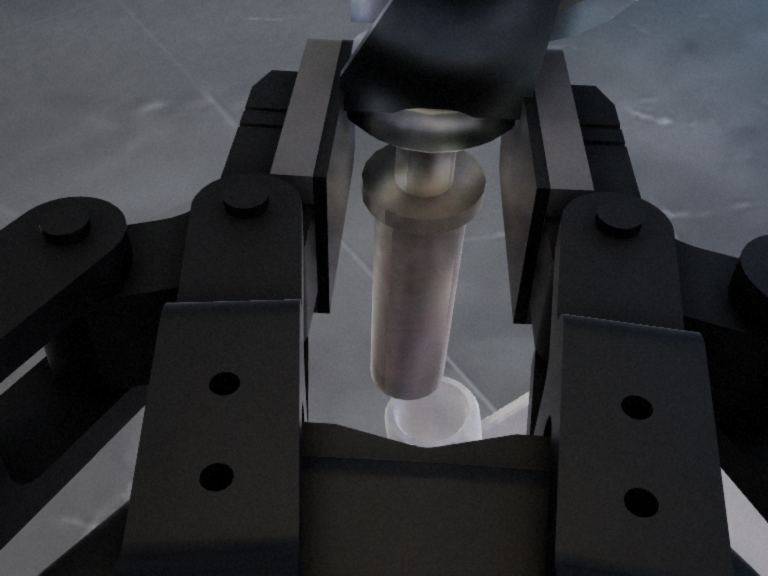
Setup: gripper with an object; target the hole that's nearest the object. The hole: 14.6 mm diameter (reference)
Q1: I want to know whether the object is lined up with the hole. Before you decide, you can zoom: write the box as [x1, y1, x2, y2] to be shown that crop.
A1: [210, 120, 610, 520]
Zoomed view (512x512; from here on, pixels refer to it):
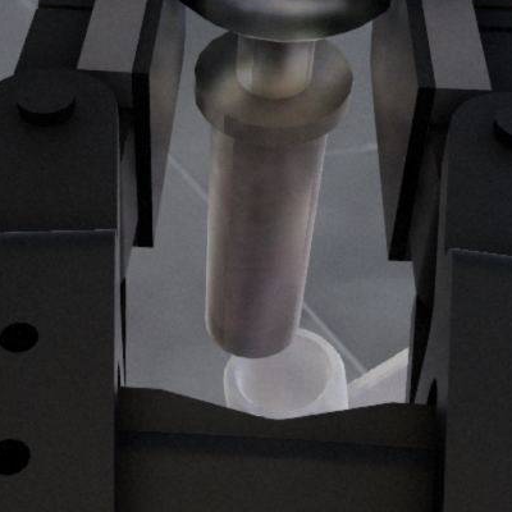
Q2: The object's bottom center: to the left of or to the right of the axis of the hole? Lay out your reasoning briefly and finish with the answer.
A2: Bottom at (251, 328), hole at (283, 371)
Gap along the axis ≈ 12.9 mm
Pushed straight in, it lands at (258, 378)
Its miss has a component of 25.1 px to the left
Scale that way ≈ 6.1 px/mm
Offset = 25.1 / 6.1 = 4.1 mm
So: left
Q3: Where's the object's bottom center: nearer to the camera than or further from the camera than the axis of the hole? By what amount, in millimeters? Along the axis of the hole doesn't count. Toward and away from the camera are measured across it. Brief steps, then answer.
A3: Bottom at (251, 328), hole at (283, 371)
Gap along the axis ≈ 12.9 mm
Pushed straight in, it lands at (258, 378)
Its miss has a component of 3.8 px nearer to the camera
Scale that way ≈ 4.9 px/mm
Offset = 3.8 / 4.9 = 0.8 mm
So: 0.8 mm nearer
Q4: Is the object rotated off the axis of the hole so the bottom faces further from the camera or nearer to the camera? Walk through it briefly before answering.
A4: If it were straight, the object would be seen about 40° from end-on
It's seen about 35° from end-on
Its top leans 40 - 35 = 5° nearer to the camera, so its bottom points further from the camera
So: further
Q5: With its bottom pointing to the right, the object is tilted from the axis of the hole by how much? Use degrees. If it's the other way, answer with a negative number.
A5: -9
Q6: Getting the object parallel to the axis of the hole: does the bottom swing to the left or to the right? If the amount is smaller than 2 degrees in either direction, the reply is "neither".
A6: right
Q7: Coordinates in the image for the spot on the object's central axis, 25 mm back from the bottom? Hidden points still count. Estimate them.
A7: (263, 225)
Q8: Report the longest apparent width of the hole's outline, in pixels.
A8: 93
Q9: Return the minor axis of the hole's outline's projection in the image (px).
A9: 74
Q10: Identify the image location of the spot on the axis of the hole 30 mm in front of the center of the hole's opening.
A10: (267, 245)
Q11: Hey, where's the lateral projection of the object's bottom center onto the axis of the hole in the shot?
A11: (277, 321)
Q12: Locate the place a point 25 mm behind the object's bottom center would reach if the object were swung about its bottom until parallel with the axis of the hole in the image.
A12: (234, 215)
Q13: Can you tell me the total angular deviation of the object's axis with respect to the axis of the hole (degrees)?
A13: 10
